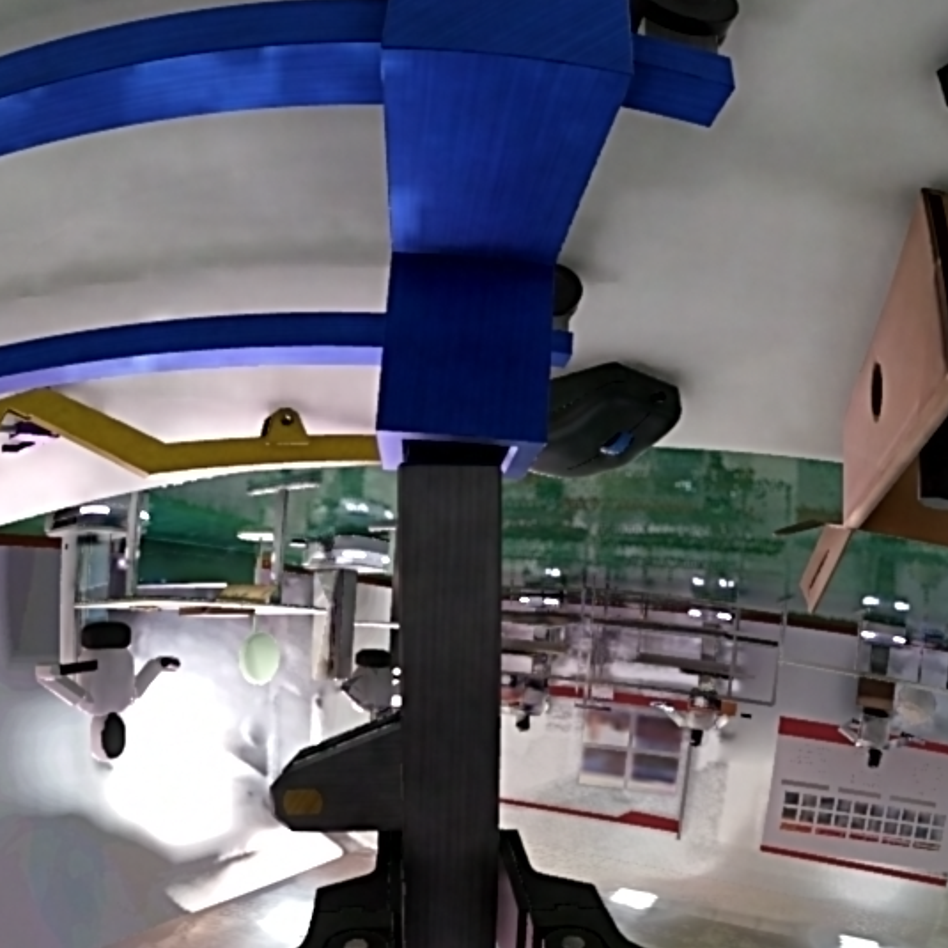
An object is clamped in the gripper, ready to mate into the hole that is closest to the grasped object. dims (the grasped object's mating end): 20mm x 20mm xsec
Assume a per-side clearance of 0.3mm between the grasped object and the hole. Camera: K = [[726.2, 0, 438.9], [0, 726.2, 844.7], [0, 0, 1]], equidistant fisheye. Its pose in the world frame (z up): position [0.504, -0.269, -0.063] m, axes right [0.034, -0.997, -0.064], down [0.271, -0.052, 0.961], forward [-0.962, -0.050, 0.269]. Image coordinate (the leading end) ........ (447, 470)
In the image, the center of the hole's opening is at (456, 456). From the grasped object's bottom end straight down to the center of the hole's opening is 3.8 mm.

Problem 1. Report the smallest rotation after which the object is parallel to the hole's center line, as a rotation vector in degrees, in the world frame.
[-4, 3, 0]
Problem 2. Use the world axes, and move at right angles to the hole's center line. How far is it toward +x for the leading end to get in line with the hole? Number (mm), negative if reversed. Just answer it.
-2
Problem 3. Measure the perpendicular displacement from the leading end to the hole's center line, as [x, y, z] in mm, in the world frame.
[-1.9, -1.7, 0.0]
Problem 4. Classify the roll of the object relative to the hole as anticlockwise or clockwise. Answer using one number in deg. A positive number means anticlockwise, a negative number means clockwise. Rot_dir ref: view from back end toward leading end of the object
0
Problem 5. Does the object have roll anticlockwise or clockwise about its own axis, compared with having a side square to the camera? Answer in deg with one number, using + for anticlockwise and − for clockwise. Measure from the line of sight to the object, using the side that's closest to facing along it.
-3
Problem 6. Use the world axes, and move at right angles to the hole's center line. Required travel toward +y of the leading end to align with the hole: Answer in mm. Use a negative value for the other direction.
-2
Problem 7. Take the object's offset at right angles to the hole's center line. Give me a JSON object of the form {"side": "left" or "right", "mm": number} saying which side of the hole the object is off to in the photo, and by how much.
{"side": "left", "mm": 2}
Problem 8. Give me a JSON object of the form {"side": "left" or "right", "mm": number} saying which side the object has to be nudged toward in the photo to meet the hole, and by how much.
{"side": "right", "mm": 2}
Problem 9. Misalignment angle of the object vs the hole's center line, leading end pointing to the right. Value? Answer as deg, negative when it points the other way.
-4
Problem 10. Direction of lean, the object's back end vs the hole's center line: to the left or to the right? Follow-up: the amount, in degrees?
right, 4°
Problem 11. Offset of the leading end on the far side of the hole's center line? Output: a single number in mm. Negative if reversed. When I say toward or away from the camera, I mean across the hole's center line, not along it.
-2
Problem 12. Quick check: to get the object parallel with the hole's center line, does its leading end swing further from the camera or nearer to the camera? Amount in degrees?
further, 3°
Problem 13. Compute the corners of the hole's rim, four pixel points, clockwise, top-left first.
(404, 439), (514, 447), (502, 472), (405, 465)
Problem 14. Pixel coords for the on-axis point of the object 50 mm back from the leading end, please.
(448, 708)
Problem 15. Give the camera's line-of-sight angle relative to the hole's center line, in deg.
75°
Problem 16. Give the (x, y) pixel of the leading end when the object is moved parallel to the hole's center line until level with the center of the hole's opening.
(448, 453)
